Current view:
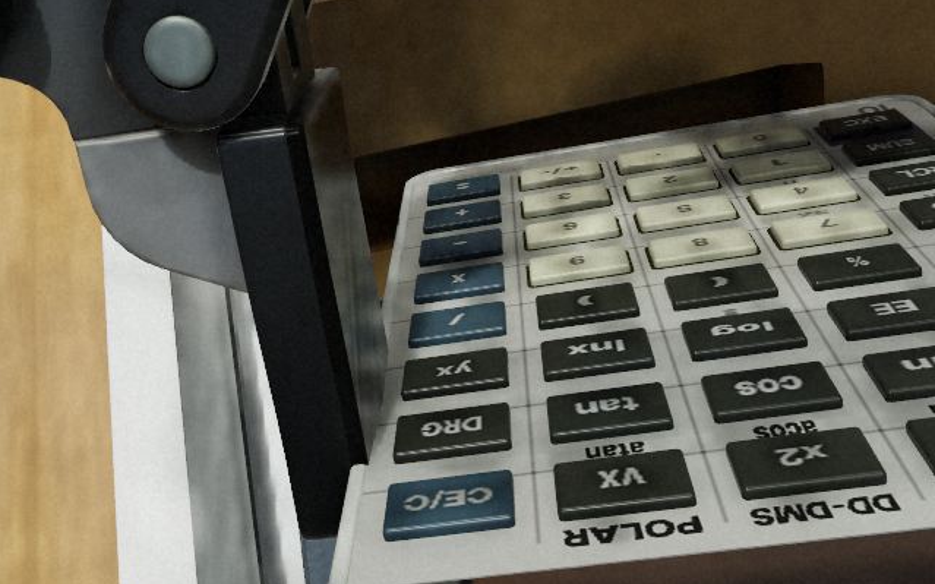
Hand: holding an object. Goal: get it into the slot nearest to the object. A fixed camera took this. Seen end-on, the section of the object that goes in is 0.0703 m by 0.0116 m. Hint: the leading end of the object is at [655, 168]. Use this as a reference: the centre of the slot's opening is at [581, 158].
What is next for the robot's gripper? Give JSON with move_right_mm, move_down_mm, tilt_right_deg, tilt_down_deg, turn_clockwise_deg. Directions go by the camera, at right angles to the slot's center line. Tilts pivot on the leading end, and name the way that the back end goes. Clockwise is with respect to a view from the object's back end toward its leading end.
{"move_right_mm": -8.2, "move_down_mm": 1.3, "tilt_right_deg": 9, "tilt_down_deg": -1, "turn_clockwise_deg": 0}
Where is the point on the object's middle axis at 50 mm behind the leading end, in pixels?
[724, 319]
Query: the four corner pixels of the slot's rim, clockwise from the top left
[328, 163], [821, 56], [827, 155], [350, 258]
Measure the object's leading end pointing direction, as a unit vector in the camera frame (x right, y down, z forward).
[0.09, -0.37, 0.92]
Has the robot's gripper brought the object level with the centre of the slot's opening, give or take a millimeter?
no
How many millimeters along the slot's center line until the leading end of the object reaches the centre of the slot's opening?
9.5 mm
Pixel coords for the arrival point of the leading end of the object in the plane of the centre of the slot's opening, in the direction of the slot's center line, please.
[636, 149]
